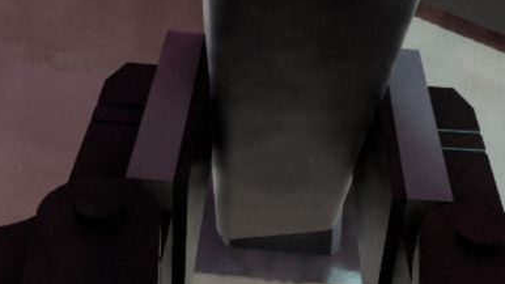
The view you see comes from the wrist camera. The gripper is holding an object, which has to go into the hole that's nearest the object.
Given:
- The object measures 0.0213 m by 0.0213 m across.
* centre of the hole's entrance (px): (285, 193)
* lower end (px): (272, 177)
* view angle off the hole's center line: 13°
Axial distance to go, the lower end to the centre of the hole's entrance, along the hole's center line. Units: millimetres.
Hard to tell from nearly end-on: roughly 2 to 21 mm. A look from the side would settle it.
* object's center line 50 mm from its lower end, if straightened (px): (275, 87)
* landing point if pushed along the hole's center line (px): (271, 190)
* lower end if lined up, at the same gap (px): (286, 180)
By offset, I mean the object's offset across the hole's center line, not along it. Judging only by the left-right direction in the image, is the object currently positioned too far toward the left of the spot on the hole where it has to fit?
Yes
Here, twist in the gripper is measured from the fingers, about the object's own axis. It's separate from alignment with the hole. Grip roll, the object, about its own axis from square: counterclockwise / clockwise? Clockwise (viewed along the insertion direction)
counterclockwise
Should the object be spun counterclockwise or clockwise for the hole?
Clockwise
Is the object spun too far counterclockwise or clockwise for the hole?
Counterclockwise
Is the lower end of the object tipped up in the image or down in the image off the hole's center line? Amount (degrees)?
down, 4°
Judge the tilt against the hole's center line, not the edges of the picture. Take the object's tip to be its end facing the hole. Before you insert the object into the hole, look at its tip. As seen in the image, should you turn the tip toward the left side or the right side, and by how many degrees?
The right side, 2 degrees
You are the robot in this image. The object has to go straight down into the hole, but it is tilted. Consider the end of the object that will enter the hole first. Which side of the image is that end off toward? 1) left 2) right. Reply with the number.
1
